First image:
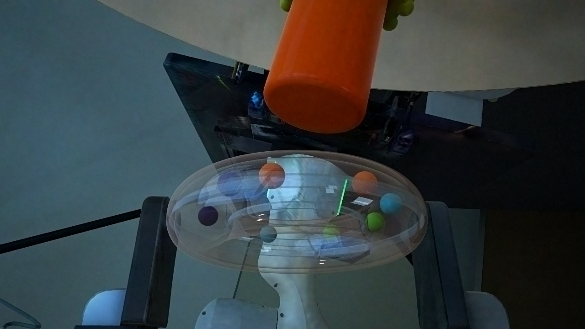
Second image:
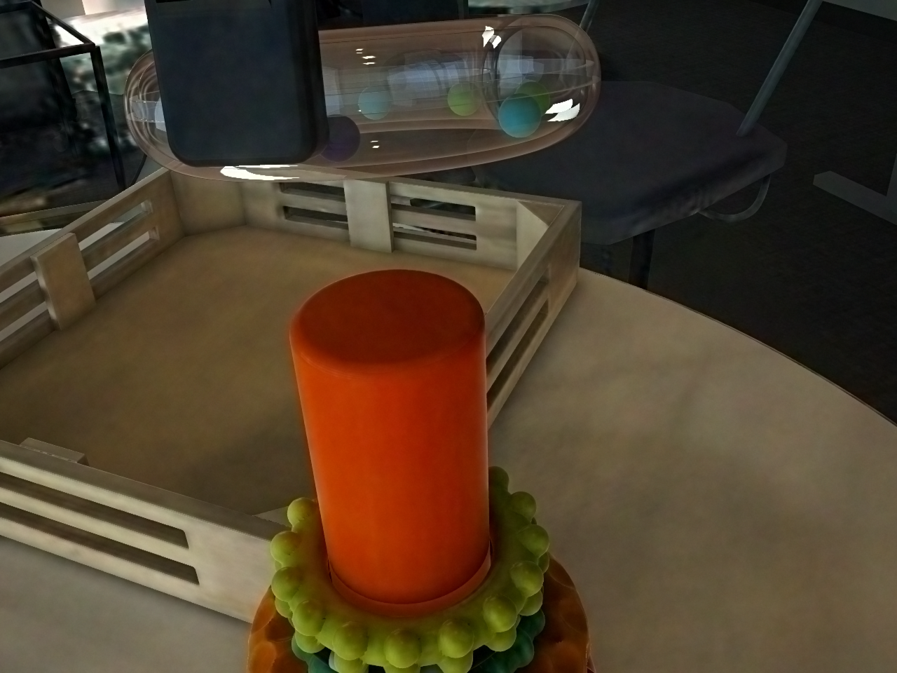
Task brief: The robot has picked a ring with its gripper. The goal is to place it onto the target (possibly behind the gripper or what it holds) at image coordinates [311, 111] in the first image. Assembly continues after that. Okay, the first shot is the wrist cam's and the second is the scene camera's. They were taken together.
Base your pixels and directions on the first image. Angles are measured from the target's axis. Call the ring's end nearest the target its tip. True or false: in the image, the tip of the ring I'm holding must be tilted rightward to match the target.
True
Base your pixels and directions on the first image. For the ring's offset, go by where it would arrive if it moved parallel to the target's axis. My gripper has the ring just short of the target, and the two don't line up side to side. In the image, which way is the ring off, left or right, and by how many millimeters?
Right, 2.3 mm
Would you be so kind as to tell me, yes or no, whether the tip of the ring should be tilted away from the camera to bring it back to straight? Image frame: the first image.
No
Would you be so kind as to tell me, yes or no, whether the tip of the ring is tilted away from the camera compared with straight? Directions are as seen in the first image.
Yes
